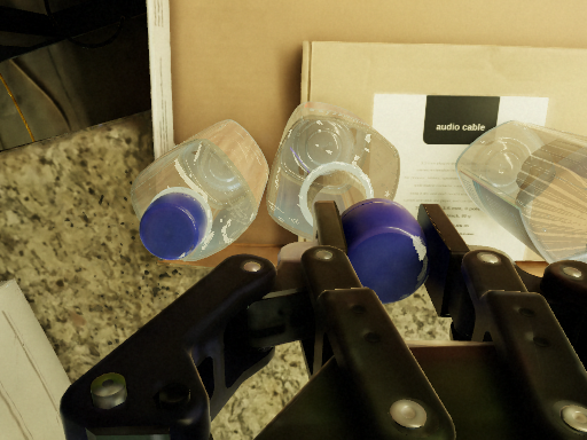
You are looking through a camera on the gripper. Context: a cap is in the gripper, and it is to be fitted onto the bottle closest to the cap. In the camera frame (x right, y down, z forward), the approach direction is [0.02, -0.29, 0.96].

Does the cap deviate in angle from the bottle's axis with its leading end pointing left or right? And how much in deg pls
0 degrees
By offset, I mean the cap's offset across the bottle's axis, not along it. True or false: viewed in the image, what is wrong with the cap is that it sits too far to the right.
True
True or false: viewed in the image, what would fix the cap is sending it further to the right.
False
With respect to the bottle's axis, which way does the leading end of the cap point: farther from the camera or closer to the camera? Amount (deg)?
Closer, 9 degrees
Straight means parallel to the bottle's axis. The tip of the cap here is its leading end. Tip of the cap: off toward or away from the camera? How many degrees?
Toward, 9°
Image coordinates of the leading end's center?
(373, 236)
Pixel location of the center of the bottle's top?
(339, 210)
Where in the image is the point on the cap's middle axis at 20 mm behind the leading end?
(385, 265)
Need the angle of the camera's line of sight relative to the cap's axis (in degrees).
29 degrees
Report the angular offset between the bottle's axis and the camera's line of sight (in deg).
16 degrees
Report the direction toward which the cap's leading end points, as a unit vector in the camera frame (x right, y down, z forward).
[-0.03, -0.42, 0.91]
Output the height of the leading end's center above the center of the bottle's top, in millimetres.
34 mm
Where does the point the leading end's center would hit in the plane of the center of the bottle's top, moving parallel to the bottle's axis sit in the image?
(362, 209)
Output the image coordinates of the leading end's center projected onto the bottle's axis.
(346, 237)
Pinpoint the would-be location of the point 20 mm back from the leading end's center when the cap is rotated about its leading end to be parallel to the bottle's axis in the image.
(382, 257)
